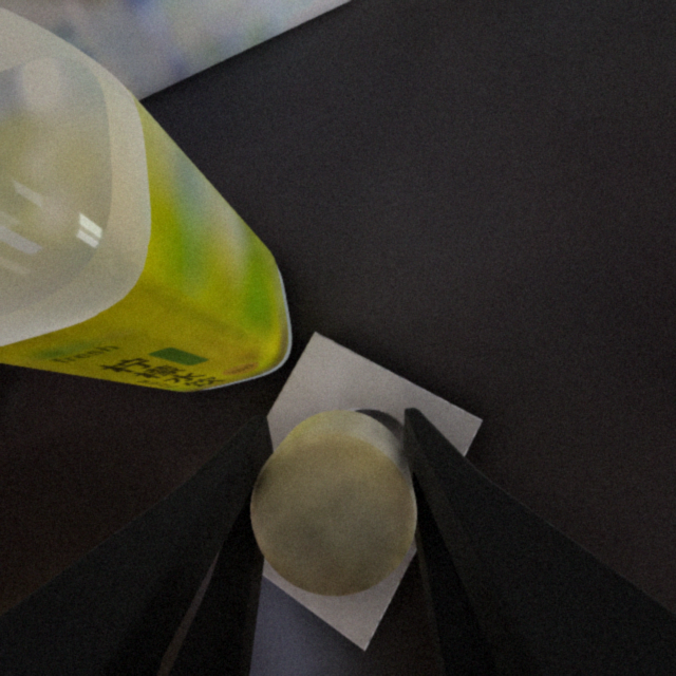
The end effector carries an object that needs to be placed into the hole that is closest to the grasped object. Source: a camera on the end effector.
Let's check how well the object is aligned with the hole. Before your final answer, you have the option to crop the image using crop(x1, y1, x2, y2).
crop(230, 360, 480, 610)
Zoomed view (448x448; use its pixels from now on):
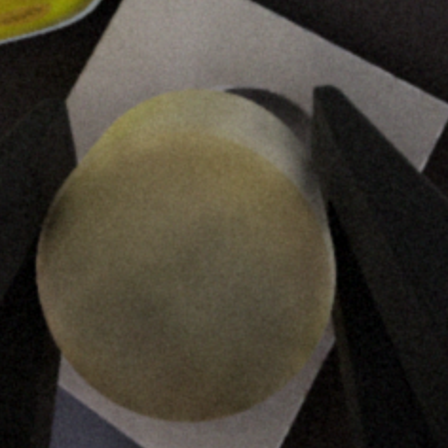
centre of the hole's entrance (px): (235, 190)
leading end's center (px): (198, 212)
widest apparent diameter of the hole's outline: 218 px
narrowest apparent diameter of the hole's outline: 207 px
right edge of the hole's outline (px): (342, 191)
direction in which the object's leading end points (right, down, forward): [0.09, -0.03, 1.00]
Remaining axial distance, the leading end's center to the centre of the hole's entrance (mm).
Can't tell exactly from nearly end-on: roughly 30 to 46 mm. A side view would help.
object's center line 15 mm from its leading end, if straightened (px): (174, 225)
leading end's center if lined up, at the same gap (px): (197, 210)
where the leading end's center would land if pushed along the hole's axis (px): (236, 191)
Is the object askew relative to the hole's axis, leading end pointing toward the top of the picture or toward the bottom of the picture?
up
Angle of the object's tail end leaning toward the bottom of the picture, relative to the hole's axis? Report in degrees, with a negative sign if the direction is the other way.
14
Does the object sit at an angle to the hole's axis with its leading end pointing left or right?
left
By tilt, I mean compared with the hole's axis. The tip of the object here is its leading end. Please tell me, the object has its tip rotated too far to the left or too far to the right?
Too far to the left.
